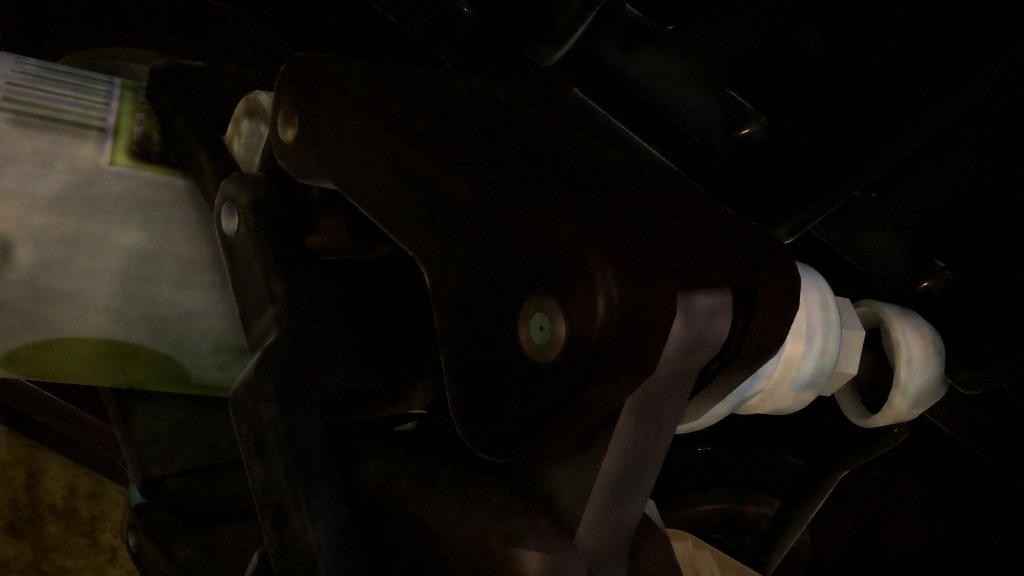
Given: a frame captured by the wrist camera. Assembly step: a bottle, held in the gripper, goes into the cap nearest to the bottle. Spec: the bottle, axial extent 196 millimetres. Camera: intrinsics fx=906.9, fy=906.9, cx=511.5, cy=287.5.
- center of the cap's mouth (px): (861, 362)
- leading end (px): (824, 343)
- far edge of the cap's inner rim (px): (831, 361)
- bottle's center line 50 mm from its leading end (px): (659, 318)
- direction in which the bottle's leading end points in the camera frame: [0.89, 0.14, 0.43]
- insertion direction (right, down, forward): [0.98, 0.04, 0.18]
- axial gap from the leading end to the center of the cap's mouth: 9 mm
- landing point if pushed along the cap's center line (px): (855, 345)
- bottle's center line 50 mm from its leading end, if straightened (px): (632, 337)
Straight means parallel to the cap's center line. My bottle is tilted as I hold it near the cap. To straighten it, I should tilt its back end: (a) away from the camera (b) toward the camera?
a
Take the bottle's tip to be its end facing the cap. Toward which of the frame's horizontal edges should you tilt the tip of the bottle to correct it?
Toward the top edge
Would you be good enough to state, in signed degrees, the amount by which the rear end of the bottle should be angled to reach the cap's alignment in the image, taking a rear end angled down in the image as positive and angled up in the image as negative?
+5°
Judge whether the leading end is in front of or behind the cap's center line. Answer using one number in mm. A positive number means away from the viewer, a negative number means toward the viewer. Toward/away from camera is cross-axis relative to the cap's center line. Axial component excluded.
3
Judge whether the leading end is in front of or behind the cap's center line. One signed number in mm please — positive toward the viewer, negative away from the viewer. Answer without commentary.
-3
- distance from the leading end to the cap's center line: 5 mm
